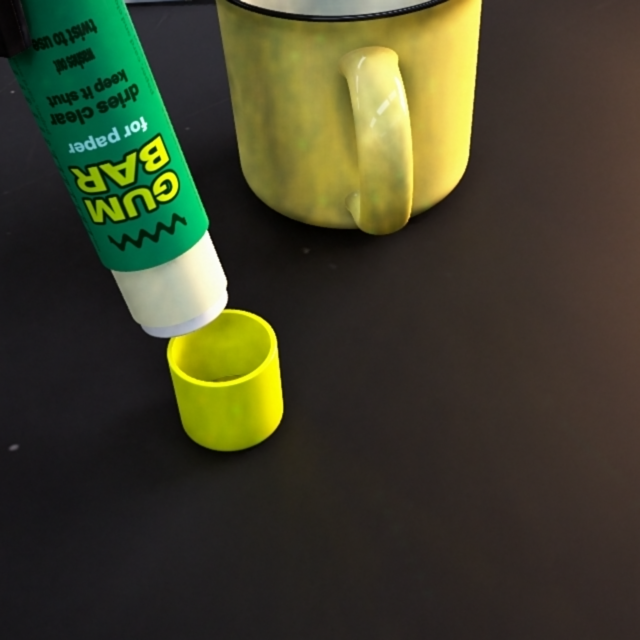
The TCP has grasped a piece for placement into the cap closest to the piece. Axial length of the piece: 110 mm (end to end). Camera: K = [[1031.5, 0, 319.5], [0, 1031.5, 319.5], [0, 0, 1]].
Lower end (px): (185, 311)
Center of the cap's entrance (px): (221, 346)
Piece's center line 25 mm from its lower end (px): (152, 234)
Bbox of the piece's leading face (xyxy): [142, 284, 228, 339]
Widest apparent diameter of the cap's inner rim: 99 px
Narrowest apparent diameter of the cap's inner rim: 68 px
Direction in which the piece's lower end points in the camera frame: [0.27, 0.79, 0.55]
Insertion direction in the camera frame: [0.05, 0.73, 0.68]
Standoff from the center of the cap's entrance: 11.8 mm
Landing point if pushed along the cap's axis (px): (190, 342)

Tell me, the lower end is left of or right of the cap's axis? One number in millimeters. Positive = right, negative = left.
-8.2

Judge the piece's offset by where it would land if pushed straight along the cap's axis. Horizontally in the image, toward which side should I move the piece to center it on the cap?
The right.

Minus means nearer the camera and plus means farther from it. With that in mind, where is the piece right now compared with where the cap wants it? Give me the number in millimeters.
+3.9 mm

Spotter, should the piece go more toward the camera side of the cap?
Yes

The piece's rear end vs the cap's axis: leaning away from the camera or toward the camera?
Away

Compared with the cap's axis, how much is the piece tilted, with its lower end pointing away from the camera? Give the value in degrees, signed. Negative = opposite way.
-10
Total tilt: 15°
